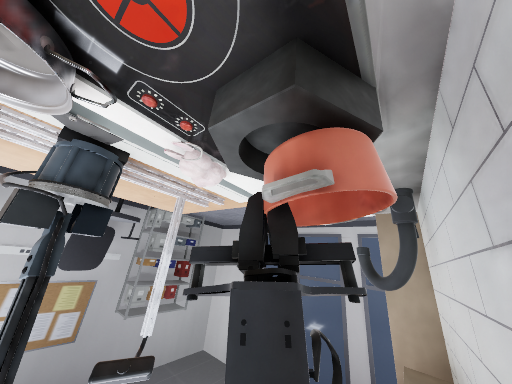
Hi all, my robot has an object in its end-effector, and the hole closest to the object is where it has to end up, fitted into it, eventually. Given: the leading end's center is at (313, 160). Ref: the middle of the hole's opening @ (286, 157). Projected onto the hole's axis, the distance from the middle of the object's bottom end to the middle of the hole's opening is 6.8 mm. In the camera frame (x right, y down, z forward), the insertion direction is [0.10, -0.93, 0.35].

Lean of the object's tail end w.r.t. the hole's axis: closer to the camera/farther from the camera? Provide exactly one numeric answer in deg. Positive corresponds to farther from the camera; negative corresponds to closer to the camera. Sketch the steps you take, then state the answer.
Leading end at (313, 160)
30 mm back along its center line: (320, 195)
If it were straight, that would be at (314, 196)
The difference has a component of 0.0 px closer to the camera
At about 0.49 px/mm, that's 0.0 / 0.49 = 0.0 mm
Its tail end leans asin(0.0 / 30) = 0° that way
So: 0
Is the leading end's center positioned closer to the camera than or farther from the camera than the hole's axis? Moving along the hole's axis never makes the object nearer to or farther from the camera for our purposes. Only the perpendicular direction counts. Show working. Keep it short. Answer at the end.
Leading end at (313, 160), hole at (286, 157)
Gap along the axis ≈ 6.8 mm
Pushed straight in, it lands at (313, 153)
Its miss has a component of 3.4 px closer to the camera
Scale that way ≈ 0.66 px/mm
Offset = 3.4 / 0.66 = 5.2 mm
So: closer
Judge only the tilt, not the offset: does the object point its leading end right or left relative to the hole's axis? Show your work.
Leading end at (313, 160)
30 mm back along its center line: (320, 195)
If it were straight, that would be at (314, 196)
The difference has a component of 6.8 px right
At about 1.45 px/mm, that's 6.8 / 1.45 = 4.7 mm
Its tail end leans asin(4.7 / 30) = 9° that way, so its leading end points left
So: left
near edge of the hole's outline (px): (283, 122)
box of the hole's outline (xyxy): [238, 122, 340, 178]
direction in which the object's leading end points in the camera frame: [-0.05, -0.92, 0.38]
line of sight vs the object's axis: 60°
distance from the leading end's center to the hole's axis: 22.0 mm
